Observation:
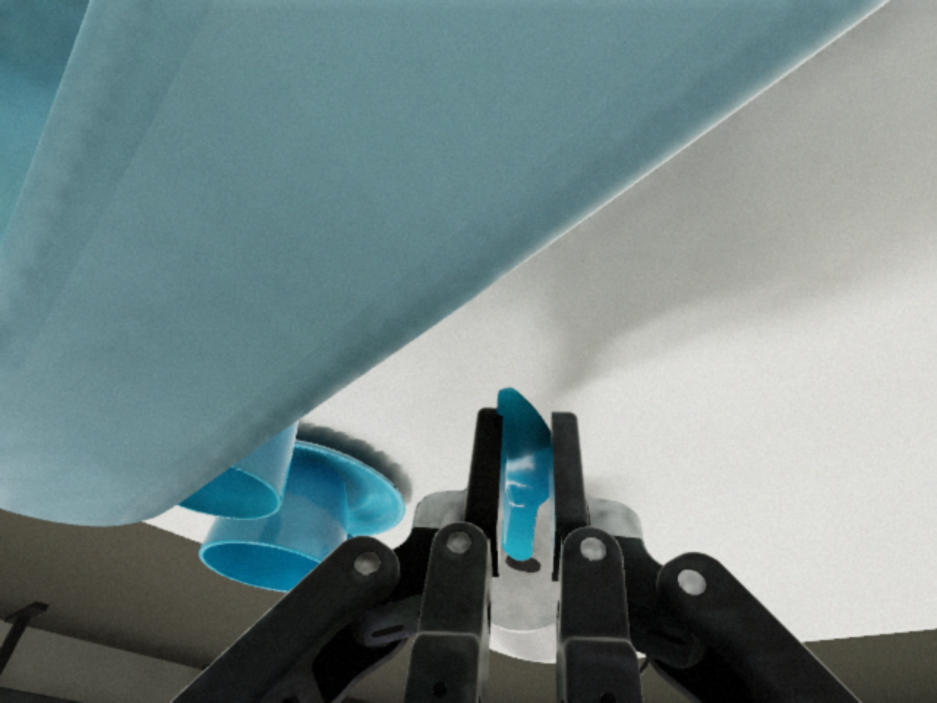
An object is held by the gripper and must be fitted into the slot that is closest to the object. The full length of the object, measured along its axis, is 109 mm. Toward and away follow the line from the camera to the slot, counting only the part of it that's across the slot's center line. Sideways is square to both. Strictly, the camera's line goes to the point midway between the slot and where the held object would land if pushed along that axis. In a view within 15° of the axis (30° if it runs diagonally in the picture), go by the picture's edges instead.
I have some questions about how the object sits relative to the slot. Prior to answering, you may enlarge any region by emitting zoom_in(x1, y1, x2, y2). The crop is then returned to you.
zoom_in(450, 460, 600, 610)
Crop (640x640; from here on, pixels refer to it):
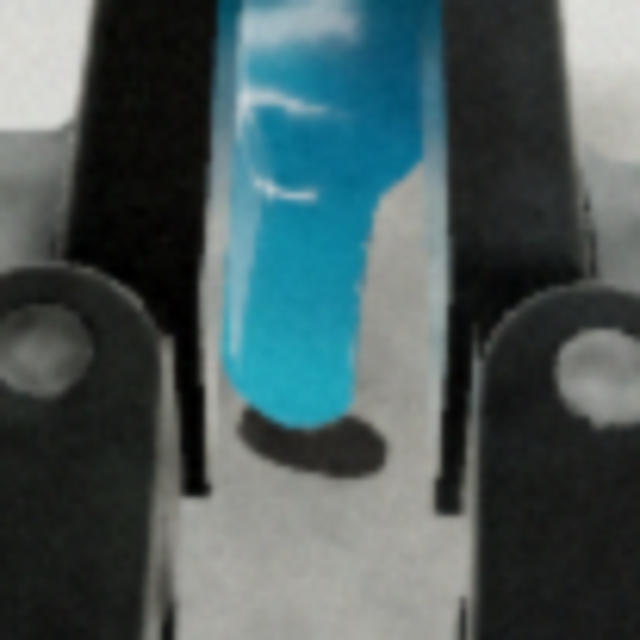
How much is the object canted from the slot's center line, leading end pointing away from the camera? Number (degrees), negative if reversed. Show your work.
Leading end at (286, 413)
50 mm back along its center line: (300, 170)
If it were straight, that would be at (172, 163)
The difference has a component of 54.8 px toward the camera
At about 12.21 px/mm, that's 54.8 / 12.21 = 4.5 mm
Its rear end leans asin(4.5 / 50) = 5° that way, so its leading end points away from the camera
Final answer: 5
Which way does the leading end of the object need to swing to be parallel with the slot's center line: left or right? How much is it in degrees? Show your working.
Leading end at (286, 413)
50 mm back along its center line: (300, 170)
If it were straight, that would be at (172, 163)
The difference has a component of 113.6 px right
At about 13.43 px/mm, that's 113.6 / 13.43 = 8.5 mm
Its rear end leans asin(8.5 / 50) = 10° that way, so its leading end points left
Final answer: right, 10°
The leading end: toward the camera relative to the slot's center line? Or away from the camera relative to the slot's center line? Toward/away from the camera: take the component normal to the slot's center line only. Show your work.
Leading end at (286, 413), slot at (311, 439)
Gap along the axis ≈ 14.8 mm
Pushed straight in, it lands at (313, 472)
Its miss has a component of 31.2 px toward the camera
Scale that way ≈ 10.48 px/mm
Offset = 31.2 / 10.48 = 3.0 mm
Final answer: toward
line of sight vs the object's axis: 20°
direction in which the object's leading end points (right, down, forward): [0.04, 0.63, 0.78]
